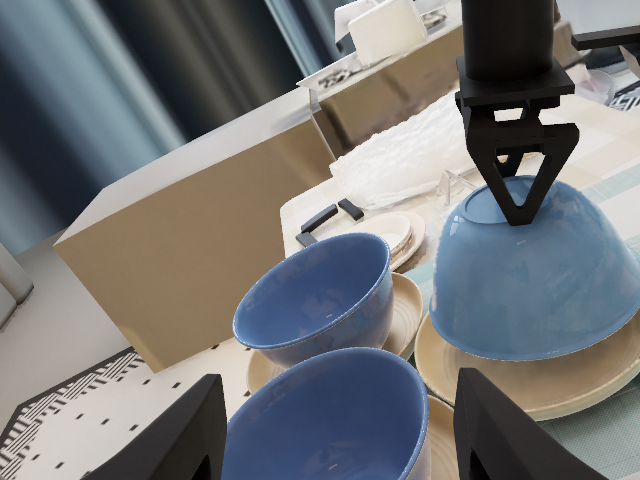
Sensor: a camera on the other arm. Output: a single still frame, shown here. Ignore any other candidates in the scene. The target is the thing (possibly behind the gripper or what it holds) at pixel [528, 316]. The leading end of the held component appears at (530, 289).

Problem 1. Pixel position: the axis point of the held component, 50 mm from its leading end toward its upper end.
(517, 239)

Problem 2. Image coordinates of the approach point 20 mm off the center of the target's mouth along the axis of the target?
(519, 298)

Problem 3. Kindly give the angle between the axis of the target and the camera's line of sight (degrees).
52°

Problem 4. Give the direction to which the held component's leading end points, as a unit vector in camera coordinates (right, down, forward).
[0.36, 0.83, 0.43]

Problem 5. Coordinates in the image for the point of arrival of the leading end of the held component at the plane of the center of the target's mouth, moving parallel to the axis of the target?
(535, 300)

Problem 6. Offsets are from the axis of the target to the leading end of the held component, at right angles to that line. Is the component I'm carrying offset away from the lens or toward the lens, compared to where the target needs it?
It's offset away from the lens.

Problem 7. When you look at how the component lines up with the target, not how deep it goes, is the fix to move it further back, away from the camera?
No
